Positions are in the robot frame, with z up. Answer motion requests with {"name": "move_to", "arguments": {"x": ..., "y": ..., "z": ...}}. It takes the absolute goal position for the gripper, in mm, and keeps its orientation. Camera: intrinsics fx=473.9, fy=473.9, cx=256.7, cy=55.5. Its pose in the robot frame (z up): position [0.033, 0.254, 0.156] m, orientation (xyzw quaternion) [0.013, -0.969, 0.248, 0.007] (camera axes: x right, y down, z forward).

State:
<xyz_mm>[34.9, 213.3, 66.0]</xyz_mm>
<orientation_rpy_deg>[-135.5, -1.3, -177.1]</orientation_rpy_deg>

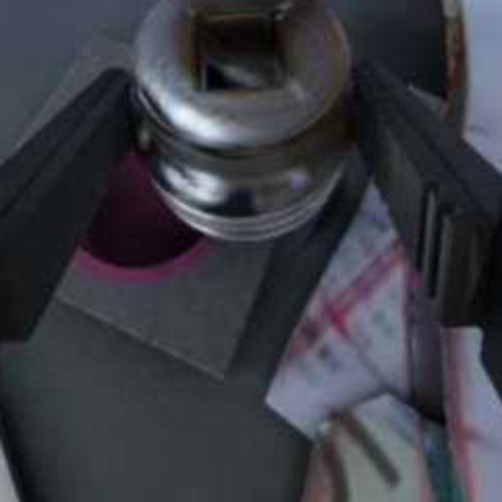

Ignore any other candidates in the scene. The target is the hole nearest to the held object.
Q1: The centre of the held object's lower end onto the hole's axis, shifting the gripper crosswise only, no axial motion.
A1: {"name": "move_to", "arguments": {"x": 62.1, "y": 215.8, "z": 66.0}}
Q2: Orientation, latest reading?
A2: [-135.5, -1.3, -177.1]
